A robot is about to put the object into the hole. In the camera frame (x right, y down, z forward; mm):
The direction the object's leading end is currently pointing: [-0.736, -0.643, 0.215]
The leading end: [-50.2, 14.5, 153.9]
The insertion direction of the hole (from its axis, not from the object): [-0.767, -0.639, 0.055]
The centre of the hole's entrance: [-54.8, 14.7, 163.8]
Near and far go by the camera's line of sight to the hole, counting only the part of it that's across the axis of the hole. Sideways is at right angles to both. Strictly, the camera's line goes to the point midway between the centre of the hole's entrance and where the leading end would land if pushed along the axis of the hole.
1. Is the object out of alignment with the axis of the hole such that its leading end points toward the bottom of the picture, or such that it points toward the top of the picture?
Up
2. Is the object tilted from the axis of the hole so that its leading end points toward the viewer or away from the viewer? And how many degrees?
9° away
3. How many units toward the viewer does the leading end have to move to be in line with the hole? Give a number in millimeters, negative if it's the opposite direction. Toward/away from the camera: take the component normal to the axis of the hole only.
-10.2
